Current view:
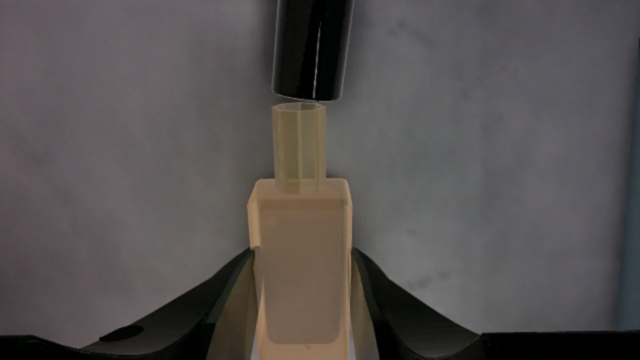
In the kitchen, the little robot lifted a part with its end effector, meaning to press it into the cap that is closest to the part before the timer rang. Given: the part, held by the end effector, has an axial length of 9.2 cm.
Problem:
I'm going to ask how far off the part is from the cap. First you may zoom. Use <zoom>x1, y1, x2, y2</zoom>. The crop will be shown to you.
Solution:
<zoom>170, 50, 410, 290</zoom>
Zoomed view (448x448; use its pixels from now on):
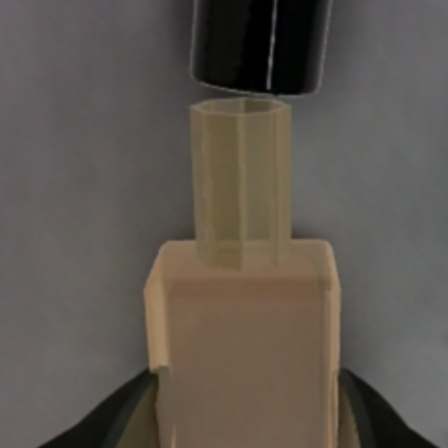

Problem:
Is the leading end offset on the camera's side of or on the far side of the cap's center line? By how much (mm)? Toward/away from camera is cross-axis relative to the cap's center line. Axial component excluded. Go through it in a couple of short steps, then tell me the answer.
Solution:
Leading end at (240, 106), cap at (254, 84)
Gap along the axis ≈ 3.7 mm
Pushed straight in, it lands at (242, 83)
Its miss has a component of 0.3 px towards the camera
Scale that way ≈ 0.91 px/mm
Offset = 0.3 / 0.91 = 0.3 mm
Final answer: Camera's side, 0.3 mm

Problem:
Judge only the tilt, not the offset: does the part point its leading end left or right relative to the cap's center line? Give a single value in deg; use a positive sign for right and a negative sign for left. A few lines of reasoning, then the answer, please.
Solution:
Leading end at (240, 106)
50 mm back along its center line: (246, 371)
If it were straight, that would be at (214, 370)
The difference has a component of 31.8 px right
At about 5.32 px/mm, that's 31.8 / 5.32 = 6.0 mm
Its rear end leans asin(6.0 / 50) = 7° that way, so its leading end points left
Final answer: -7

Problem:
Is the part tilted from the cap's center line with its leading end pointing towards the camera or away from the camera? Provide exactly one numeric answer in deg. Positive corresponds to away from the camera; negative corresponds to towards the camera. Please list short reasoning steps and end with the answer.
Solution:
Leading end at (240, 106)
50 mm back along its center line: (246, 371)
If it were straight, that would be at (214, 370)
The difference has a component of 0.2 px away from the camera
At about 2.68 px/mm, that's 0.2 / 2.68 = 0.1 mm
Its rear end leans asin(0.1 / 50) = 0° that way
Final answer: 0

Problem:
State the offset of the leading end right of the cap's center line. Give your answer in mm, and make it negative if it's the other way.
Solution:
-2.0
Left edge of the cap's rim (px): (199, 78)
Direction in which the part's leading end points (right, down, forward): [-0.01, -0.94, -0.35]
